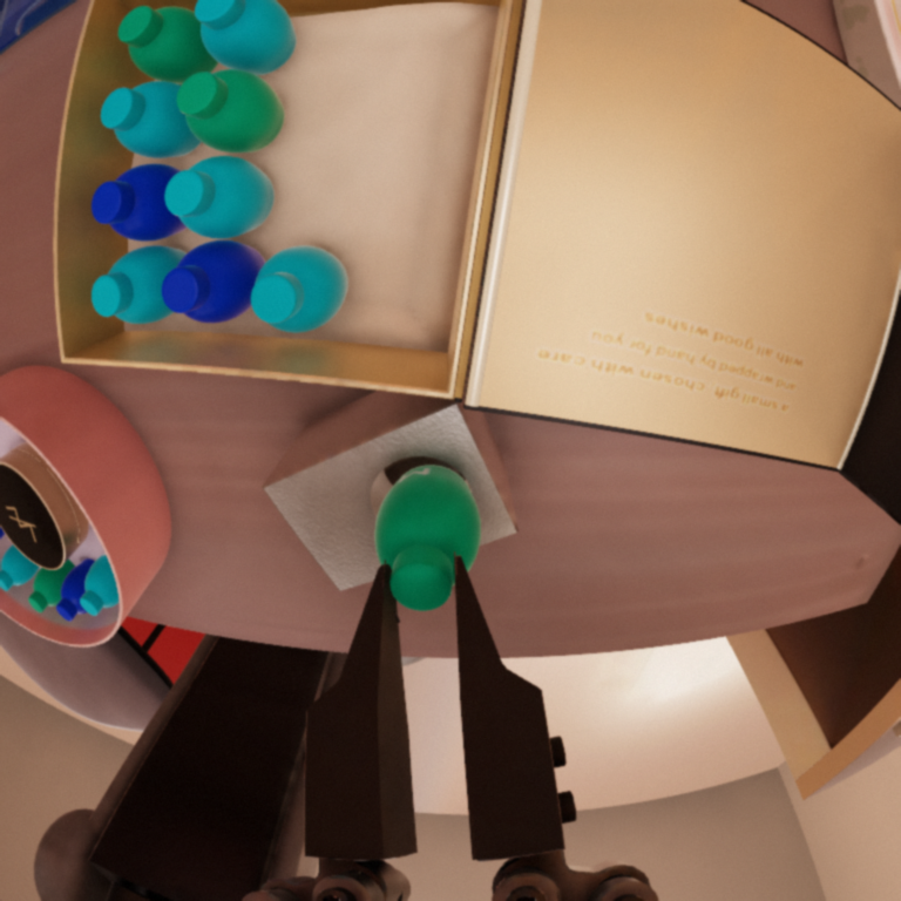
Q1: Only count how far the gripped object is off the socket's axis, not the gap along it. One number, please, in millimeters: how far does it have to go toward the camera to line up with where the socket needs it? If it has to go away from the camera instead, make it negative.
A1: -2.5 mm

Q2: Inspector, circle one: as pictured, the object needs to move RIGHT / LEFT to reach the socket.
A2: Left

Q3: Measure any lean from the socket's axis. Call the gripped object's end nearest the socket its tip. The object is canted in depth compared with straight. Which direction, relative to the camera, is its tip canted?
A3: Away from the camera
